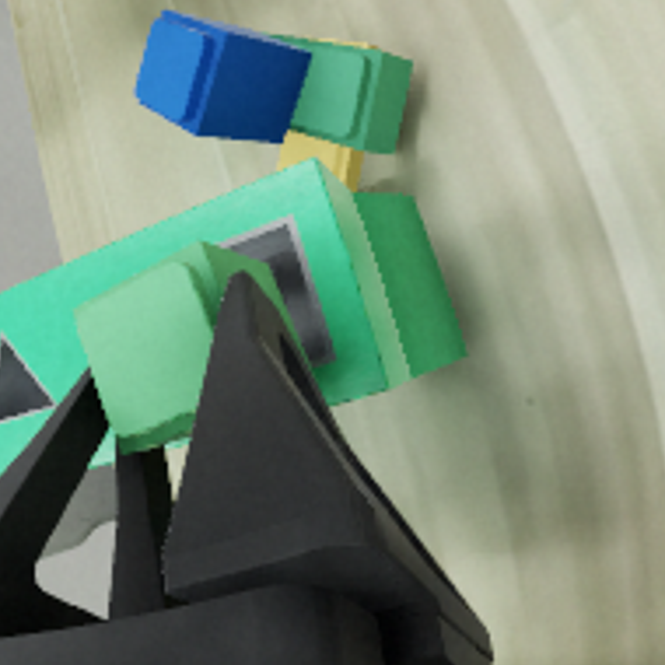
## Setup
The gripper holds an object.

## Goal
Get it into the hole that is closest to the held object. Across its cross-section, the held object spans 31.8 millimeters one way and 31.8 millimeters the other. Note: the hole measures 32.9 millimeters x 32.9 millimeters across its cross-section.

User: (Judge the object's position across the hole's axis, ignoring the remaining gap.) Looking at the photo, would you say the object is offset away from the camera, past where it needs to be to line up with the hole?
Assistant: Yes

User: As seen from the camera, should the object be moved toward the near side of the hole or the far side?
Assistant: near

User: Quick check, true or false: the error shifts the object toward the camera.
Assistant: False

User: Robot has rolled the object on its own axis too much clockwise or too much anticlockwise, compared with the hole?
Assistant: anticlockwise

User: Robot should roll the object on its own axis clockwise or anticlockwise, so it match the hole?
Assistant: clockwise

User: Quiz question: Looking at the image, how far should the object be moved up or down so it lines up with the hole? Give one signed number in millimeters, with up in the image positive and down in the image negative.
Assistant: +9.9 mm
